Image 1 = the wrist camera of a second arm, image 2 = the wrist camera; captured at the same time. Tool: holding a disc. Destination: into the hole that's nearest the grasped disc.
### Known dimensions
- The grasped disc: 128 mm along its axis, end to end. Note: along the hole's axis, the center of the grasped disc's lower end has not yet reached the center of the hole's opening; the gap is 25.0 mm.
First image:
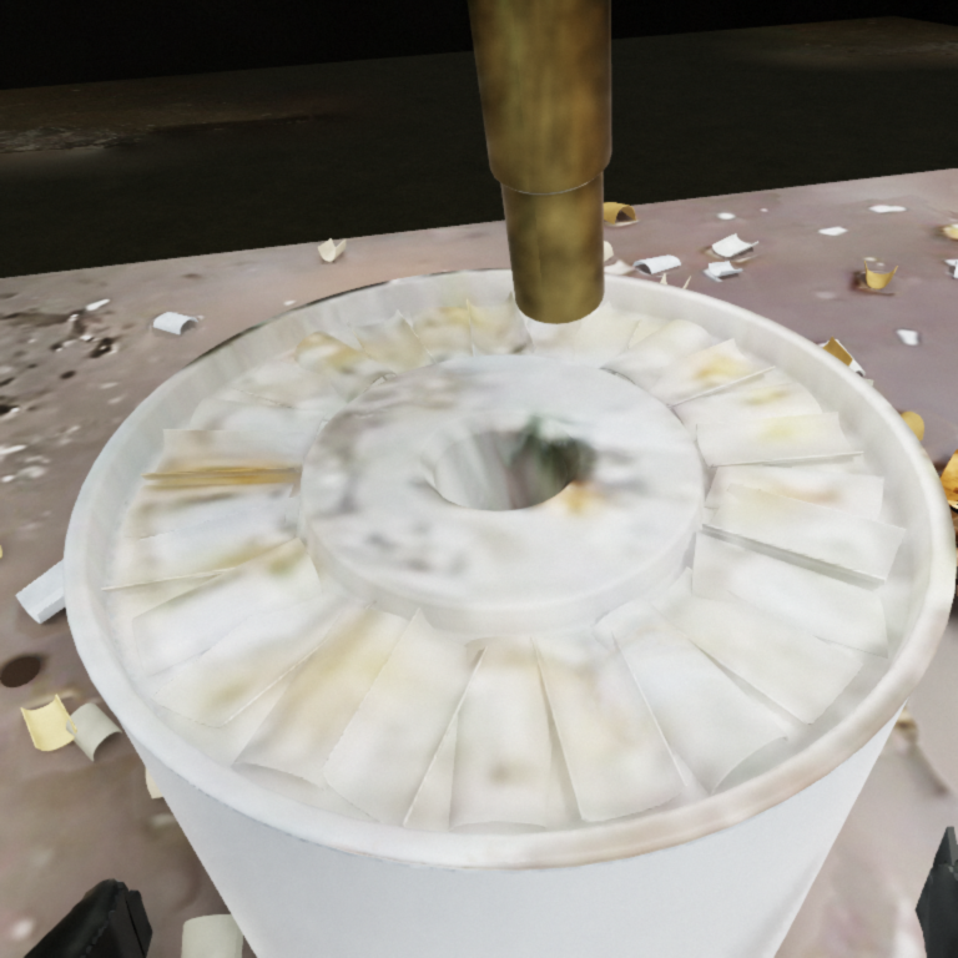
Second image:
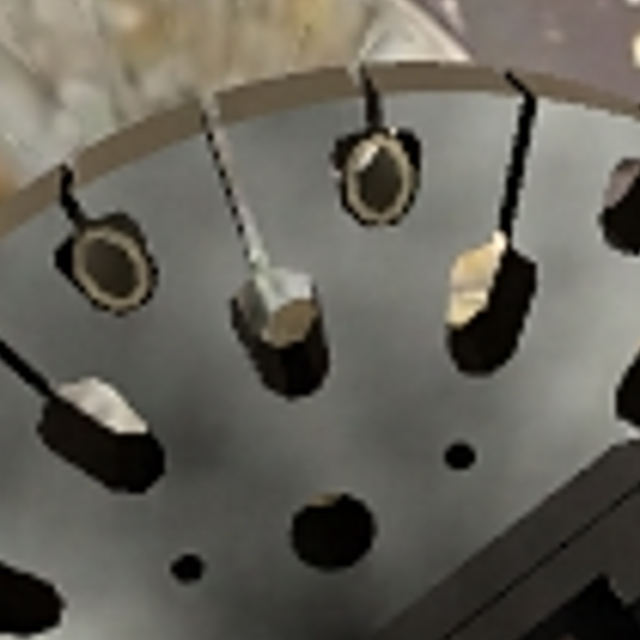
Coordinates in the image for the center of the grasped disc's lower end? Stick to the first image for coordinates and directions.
(559, 295)

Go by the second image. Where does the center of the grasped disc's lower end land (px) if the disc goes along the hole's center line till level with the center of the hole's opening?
(261, 297)

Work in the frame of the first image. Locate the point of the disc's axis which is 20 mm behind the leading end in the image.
(550, 172)

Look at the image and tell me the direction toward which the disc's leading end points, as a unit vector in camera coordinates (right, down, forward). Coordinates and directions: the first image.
[0.13, 0.61, 0.78]

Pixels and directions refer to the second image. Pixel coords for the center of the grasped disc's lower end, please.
(304, 335)

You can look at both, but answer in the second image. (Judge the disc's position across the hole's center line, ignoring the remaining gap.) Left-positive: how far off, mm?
-11.6 mm

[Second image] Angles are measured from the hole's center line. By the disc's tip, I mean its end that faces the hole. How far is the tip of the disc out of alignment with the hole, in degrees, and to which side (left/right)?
11 degrees, right

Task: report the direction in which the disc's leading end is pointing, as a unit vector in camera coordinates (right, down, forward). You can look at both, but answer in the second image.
[-0.13, -0.27, 0.95]

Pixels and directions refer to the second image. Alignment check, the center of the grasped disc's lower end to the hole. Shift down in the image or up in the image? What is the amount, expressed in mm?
Down, 0.8 mm

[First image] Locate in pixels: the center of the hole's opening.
(499, 456)

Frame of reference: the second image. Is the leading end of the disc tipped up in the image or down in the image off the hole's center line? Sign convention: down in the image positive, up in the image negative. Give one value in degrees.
-8

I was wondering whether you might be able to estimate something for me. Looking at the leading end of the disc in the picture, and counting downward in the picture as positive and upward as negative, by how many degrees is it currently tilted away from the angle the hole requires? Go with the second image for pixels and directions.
-8°

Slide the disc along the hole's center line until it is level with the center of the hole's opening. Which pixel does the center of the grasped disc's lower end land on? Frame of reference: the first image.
(556, 431)

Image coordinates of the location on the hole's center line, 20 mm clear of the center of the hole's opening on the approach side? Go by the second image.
(226, 338)

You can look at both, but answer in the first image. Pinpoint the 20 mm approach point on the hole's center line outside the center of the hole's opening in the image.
(495, 349)

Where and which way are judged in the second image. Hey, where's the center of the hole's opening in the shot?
(197, 307)

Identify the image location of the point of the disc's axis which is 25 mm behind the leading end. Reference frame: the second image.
(325, 406)

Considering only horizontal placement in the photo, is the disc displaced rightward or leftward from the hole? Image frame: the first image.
It's displaced rightward.

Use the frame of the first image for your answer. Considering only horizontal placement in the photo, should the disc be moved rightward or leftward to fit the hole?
It should be moved leftward.
